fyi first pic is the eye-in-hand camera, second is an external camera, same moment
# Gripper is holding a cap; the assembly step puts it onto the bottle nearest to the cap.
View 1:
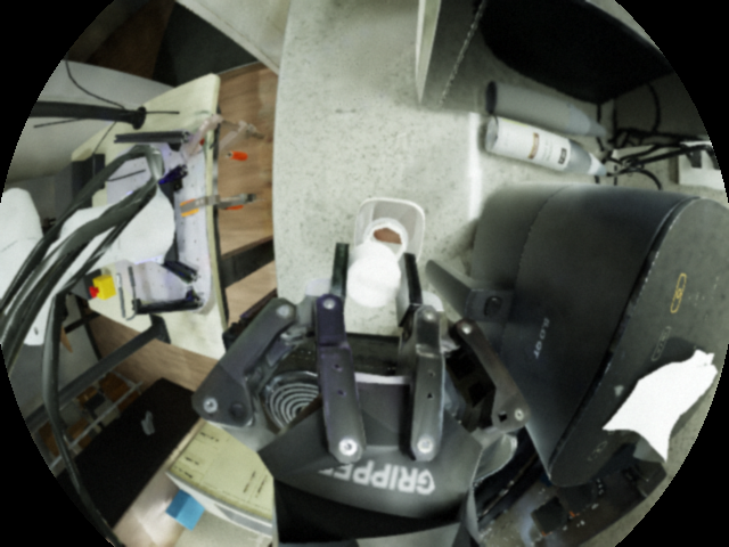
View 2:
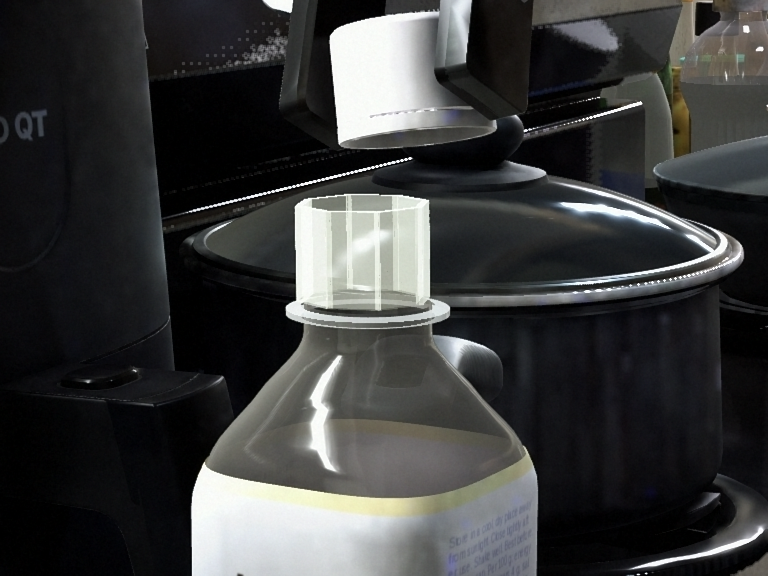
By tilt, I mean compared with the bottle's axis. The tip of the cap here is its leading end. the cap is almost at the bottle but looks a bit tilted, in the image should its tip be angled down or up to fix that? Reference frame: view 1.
its tip should be angled down.
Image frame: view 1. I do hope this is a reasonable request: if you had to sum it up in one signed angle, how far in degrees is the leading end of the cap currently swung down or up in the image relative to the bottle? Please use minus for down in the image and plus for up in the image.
+8°
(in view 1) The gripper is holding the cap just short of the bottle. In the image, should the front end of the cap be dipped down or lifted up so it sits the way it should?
down
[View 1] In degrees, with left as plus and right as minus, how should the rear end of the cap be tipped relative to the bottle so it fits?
+10°
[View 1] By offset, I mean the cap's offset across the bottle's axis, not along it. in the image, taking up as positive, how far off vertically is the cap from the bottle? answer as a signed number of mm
-11.0 mm
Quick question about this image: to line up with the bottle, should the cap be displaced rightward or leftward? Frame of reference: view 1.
It should be displaced rightward.
